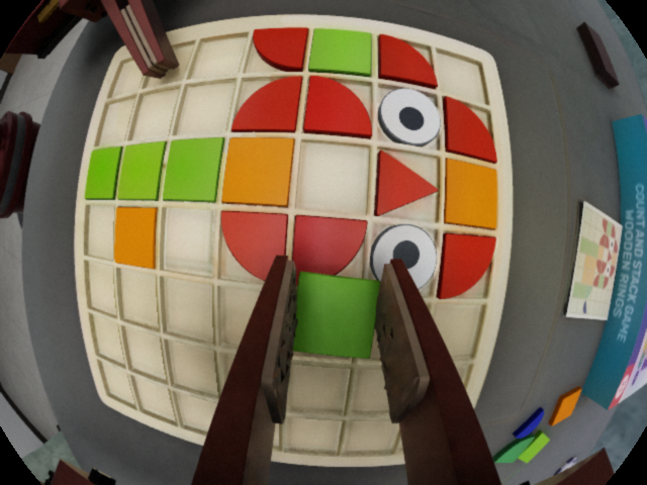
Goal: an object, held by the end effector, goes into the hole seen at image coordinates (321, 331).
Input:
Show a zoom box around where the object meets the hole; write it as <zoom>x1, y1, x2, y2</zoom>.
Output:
<zoom>250, 190, 460, 400</zoom>
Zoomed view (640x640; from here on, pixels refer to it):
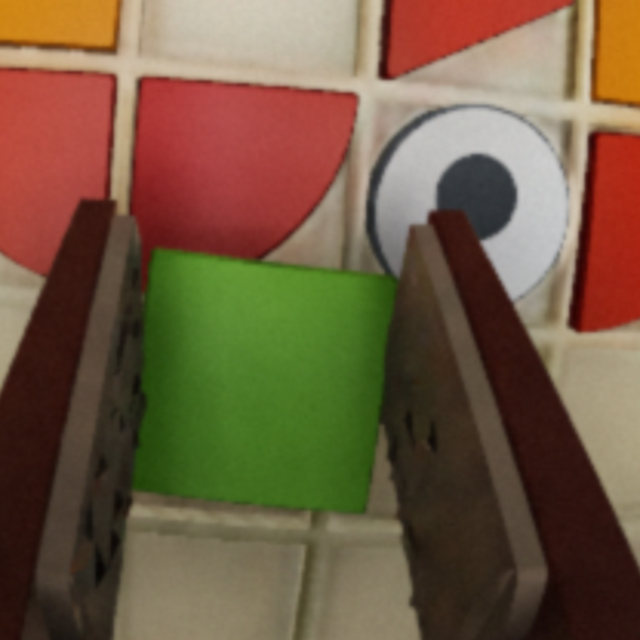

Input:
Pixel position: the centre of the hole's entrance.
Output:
(217, 431)

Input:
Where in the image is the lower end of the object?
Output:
(259, 380)

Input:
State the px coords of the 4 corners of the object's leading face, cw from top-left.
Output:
(154, 247), (391, 275), (359, 502), (126, 478)

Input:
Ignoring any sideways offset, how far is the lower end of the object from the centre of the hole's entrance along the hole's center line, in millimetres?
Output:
10.4 mm

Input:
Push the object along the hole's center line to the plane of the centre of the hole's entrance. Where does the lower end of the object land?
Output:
(256, 353)

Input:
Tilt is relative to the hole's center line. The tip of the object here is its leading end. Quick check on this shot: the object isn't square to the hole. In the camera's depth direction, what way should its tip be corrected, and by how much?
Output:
Toward the camera, 8°

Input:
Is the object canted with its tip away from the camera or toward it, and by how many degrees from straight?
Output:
Tip away from the camera, 8°

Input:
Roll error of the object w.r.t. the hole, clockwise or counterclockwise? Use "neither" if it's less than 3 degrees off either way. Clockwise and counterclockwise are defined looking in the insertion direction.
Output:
neither

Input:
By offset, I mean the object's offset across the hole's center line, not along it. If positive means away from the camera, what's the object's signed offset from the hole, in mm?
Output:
-10.1 mm

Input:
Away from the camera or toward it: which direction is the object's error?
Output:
Toward the camera.
